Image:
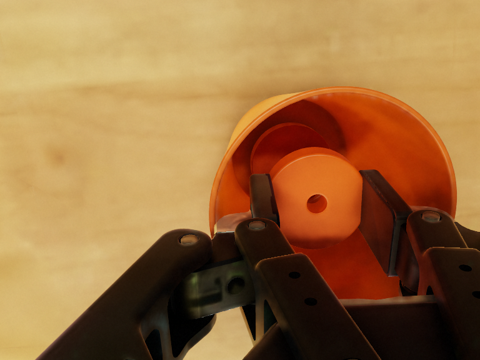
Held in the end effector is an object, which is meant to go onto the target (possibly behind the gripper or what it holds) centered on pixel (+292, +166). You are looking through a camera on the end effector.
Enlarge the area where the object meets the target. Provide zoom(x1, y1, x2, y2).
zoom(210, 80, 390, 260)
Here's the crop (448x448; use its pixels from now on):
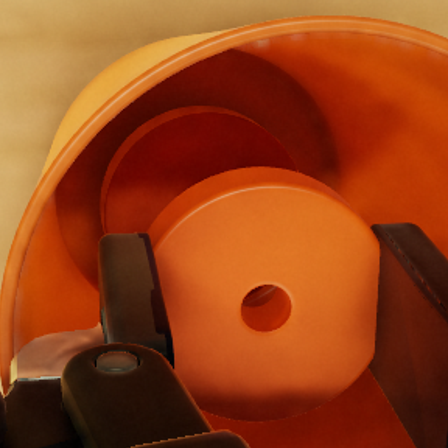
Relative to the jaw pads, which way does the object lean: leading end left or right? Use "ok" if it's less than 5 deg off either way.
ok
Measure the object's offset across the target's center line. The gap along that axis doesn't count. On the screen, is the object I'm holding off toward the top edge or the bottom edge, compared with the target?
bottom
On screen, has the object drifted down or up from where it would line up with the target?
Down
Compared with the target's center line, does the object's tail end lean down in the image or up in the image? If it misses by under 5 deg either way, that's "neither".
neither
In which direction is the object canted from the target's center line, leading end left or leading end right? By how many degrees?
2 deg right
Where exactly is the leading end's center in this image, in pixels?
[252, 283]
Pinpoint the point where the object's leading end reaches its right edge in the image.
[373, 282]
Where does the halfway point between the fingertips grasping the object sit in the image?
[254, 285]
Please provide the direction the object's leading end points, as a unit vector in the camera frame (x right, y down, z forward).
[-0.04, -0.32, 0.95]
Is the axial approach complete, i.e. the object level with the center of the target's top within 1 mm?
No
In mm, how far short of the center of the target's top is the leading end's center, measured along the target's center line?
37 mm
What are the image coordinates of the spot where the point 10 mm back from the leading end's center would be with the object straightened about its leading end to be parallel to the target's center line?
[267, 304]
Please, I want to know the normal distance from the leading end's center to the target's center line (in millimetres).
2
